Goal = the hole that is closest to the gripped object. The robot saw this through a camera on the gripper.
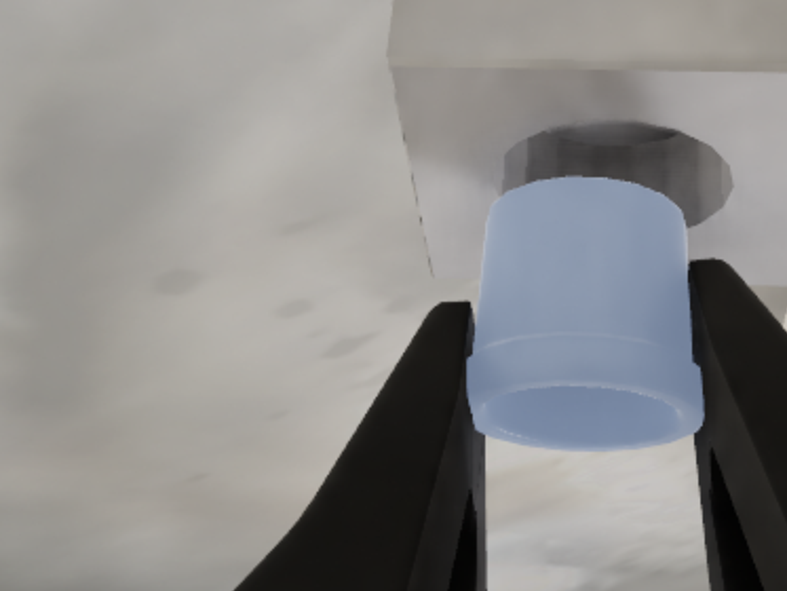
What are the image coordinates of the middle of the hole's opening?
[612, 184]
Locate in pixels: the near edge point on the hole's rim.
[614, 119]
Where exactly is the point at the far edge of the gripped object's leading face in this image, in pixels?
[586, 257]
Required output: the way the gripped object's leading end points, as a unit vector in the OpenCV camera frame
[0.03, -0.84, 0.54]
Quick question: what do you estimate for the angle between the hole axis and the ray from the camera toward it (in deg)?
60
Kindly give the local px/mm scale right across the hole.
11.7
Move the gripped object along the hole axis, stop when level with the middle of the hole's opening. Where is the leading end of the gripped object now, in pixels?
[587, 183]
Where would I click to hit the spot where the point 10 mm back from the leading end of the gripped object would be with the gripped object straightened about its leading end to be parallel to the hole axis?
[583, 328]
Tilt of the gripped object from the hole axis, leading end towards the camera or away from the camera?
Towards
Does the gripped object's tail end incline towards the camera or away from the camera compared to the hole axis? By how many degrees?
4° away
